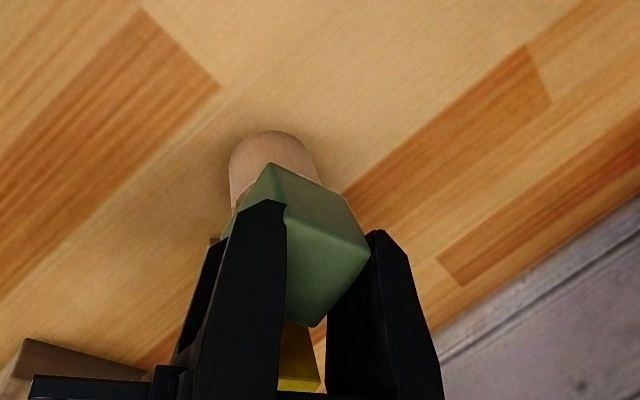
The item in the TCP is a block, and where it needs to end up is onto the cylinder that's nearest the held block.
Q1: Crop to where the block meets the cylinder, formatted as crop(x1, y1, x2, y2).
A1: crop(150, 130, 350, 330)
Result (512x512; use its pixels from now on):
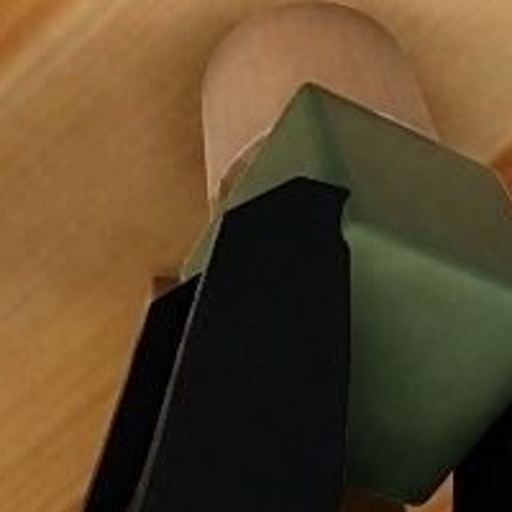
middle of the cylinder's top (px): [336, 216]
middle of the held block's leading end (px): [340, 220]
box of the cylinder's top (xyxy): [210, 109, 457, 312]
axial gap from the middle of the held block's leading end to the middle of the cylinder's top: 1.2 mm
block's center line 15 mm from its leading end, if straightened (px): [360, 304]
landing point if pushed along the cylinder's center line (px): [338, 214]
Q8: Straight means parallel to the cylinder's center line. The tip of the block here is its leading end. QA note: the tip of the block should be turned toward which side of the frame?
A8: Right
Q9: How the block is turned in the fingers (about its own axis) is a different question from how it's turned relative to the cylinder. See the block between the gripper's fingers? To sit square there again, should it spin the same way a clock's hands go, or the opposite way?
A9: It should spin the opposite way to a clock's hands, by 10°.
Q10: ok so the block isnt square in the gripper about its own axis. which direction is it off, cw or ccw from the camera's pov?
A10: cw
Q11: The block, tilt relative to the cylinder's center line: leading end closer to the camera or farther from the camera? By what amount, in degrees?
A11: 0°
